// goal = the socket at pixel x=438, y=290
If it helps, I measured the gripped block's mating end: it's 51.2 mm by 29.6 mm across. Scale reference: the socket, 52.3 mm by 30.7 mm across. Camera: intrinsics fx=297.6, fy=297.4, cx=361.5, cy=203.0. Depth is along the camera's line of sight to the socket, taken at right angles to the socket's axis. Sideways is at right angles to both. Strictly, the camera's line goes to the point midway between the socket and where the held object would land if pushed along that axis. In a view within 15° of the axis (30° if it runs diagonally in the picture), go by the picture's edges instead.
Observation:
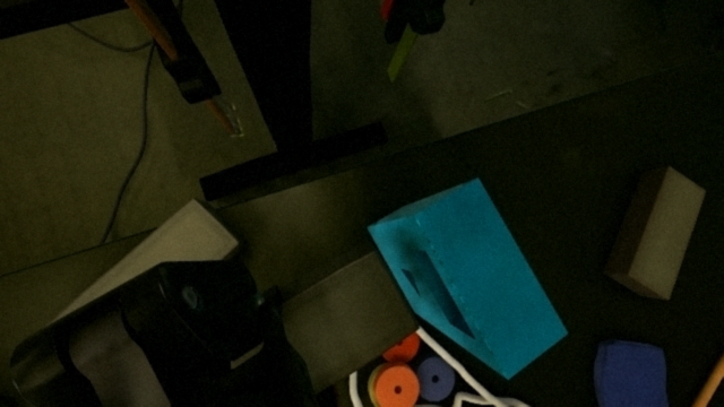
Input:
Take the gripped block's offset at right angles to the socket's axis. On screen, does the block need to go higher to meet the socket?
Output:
No

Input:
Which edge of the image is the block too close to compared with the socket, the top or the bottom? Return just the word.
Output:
top

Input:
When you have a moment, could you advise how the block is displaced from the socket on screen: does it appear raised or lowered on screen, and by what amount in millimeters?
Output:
Raised, 17.8 mm

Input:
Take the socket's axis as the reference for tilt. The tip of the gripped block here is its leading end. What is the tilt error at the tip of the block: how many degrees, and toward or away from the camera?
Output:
4° toward the camera

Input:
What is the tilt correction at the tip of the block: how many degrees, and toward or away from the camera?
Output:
4° away from the camera

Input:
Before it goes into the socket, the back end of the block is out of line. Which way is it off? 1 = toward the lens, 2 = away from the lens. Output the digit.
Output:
2
